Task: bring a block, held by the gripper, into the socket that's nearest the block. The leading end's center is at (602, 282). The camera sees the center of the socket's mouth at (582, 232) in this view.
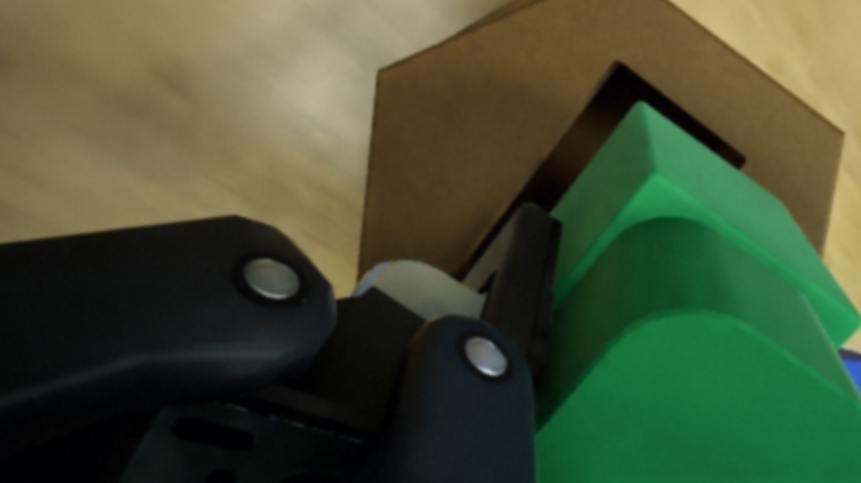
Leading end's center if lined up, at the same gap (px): (576, 249)
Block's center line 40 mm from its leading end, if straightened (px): (585, 388)
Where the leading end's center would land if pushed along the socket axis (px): (605, 262)
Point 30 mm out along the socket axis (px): (566, 279)

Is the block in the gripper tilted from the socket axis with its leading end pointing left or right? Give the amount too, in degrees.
Left, 4 degrees

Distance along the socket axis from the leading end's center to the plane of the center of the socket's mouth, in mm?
Unclear when looking along the axis: about 1 to 16 mm. A look from the side would help.
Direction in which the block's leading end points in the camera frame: [0.10, -0.26, 0.96]

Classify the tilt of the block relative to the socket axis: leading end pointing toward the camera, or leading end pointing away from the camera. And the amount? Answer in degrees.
Toward, 9 degrees

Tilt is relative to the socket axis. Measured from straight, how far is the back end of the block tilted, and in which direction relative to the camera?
9°, away from the camera
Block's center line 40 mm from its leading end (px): (598, 440)

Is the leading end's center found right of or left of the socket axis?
Right

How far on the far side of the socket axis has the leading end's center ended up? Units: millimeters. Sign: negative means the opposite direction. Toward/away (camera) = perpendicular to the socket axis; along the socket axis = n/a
4.7

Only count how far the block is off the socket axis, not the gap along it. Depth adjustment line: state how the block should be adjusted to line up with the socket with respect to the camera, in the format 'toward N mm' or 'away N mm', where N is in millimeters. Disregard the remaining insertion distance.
toward 4.7 mm
